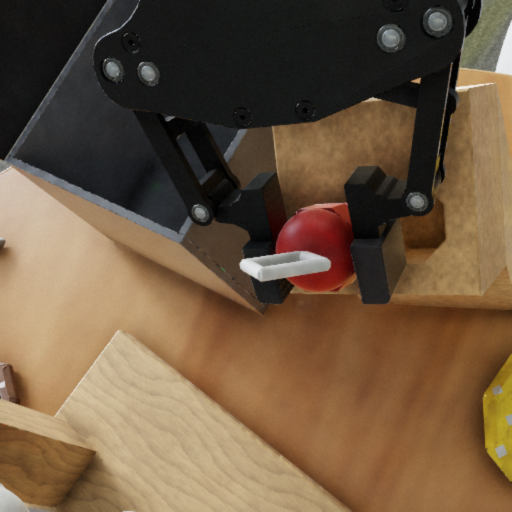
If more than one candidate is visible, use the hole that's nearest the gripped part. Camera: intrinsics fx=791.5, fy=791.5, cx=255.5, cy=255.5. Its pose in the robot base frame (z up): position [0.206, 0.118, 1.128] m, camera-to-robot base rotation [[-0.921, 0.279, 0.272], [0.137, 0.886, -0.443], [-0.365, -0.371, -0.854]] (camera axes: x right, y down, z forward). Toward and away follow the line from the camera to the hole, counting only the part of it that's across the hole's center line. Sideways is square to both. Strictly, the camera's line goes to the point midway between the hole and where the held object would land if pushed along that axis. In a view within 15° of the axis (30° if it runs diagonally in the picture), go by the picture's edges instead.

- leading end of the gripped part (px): [334, 243]
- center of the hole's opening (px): [402, 222]
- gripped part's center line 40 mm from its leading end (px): [275, 268]
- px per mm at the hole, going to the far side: 3.5
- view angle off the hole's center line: 21 degrees
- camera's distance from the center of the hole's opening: 22.0 cm
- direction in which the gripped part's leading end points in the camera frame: [0.43, -0.16, 0.89]
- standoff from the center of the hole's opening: 7 mm
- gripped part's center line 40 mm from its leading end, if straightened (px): [270, 279]
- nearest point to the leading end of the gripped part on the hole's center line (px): [394, 228]
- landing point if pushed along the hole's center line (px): [344, 237]

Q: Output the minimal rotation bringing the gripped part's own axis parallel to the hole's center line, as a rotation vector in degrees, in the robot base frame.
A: [-3, 3, -1]

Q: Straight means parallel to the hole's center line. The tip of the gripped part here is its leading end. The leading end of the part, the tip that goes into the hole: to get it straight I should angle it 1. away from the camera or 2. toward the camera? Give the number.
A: 2

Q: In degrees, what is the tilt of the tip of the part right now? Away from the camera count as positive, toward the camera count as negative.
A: +4°

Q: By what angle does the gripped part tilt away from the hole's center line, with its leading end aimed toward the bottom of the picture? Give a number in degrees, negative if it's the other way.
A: 2

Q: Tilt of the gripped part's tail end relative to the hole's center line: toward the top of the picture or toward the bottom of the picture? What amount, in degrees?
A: up, 2 degrees

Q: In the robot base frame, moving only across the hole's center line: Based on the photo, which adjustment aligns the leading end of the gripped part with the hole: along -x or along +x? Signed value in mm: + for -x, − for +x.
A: 17

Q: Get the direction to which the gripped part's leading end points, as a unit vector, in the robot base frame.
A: [-0.20, -0.48, -0.86]

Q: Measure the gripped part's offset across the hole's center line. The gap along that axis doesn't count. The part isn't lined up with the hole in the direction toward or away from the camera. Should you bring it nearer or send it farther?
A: Nearer
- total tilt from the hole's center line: 4 degrees
